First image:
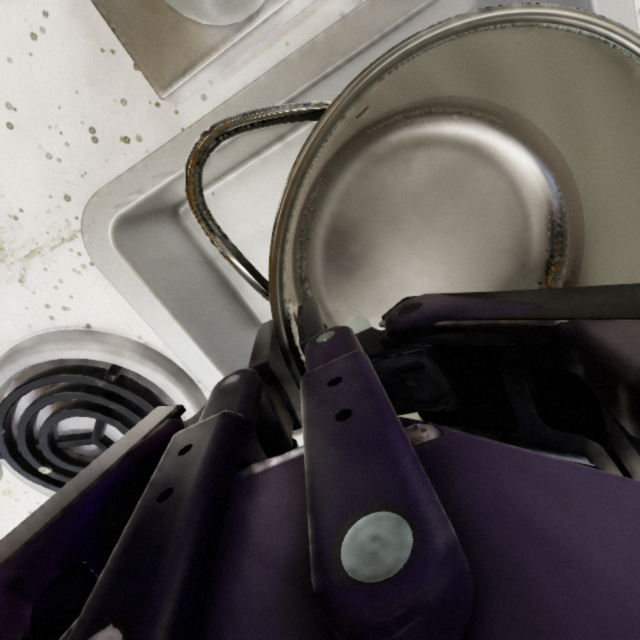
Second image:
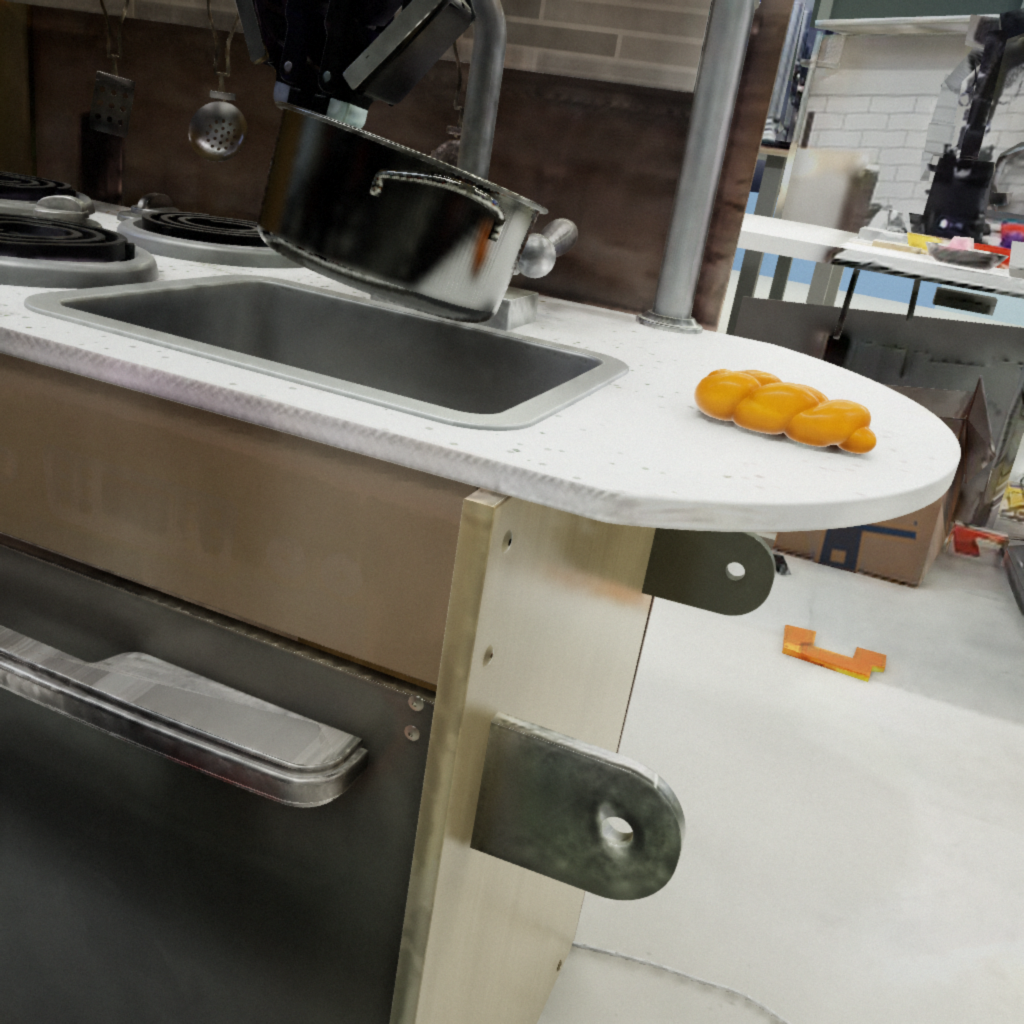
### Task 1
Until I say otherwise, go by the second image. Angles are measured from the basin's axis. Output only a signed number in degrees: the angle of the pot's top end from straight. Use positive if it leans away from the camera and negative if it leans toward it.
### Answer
3
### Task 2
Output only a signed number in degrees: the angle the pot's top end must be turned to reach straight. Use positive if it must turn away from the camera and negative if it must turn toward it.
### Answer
-3
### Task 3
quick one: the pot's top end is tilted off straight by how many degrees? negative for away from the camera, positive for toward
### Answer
-3°
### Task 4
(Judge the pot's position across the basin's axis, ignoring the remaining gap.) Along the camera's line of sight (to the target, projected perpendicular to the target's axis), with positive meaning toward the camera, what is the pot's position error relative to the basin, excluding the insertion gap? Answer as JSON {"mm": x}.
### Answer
{"mm": 9.1}
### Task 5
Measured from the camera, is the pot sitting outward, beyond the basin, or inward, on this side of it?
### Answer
Inward
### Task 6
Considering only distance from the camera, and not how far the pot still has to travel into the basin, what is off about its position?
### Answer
It is too close to the camera
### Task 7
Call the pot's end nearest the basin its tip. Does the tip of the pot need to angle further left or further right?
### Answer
Further right
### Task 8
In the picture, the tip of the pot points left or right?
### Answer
left
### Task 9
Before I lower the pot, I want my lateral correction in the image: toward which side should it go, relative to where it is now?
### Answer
The left.
